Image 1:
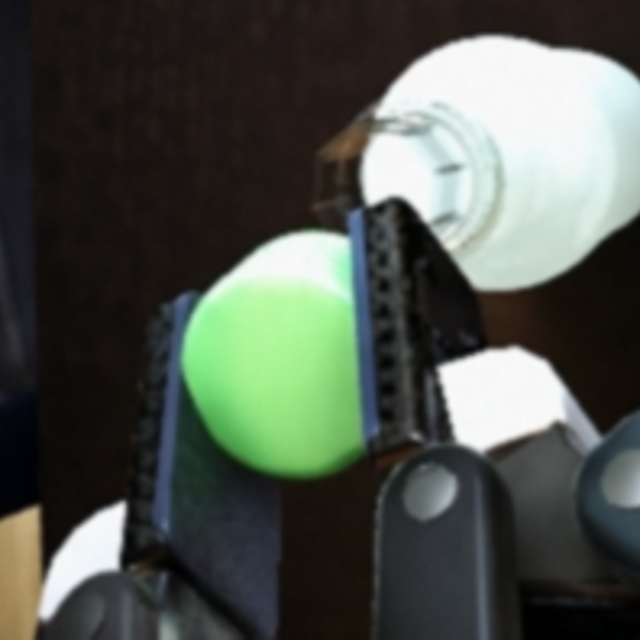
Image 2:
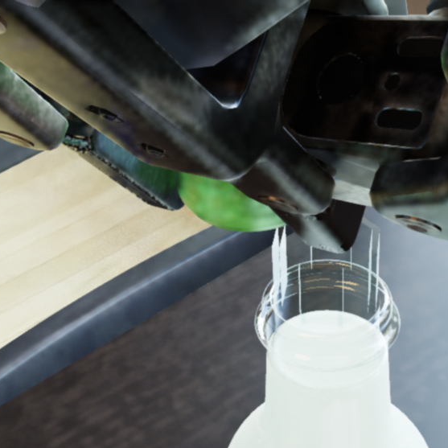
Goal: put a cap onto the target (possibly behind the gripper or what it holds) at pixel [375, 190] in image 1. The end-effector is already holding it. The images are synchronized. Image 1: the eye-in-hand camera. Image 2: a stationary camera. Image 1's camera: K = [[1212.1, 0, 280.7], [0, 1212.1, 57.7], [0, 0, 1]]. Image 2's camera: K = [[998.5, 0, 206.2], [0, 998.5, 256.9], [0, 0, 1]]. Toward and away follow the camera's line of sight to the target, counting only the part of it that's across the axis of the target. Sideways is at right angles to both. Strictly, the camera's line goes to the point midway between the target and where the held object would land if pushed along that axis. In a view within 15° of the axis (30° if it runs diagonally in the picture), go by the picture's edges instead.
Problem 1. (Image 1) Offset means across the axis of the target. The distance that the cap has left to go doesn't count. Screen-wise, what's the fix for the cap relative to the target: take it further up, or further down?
Take it further up on the screen.

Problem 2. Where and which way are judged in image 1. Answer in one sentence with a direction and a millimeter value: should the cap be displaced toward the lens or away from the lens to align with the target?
It should be displaced 6 mm toward the lens.

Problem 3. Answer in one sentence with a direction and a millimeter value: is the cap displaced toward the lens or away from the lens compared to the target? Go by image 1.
It is displaced 6 mm away from the lens.

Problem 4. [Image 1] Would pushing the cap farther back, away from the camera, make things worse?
Yes

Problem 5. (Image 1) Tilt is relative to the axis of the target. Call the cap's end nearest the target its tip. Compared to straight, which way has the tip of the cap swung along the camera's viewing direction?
Away from the camera

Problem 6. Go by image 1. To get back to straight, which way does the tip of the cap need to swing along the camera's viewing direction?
Toward the camera

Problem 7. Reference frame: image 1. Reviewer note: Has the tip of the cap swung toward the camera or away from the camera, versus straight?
The tip has swung 4° away from the camera.

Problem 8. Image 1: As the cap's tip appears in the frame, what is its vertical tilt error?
Tip tilted up

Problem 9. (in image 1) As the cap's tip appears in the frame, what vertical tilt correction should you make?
Tip tilted down
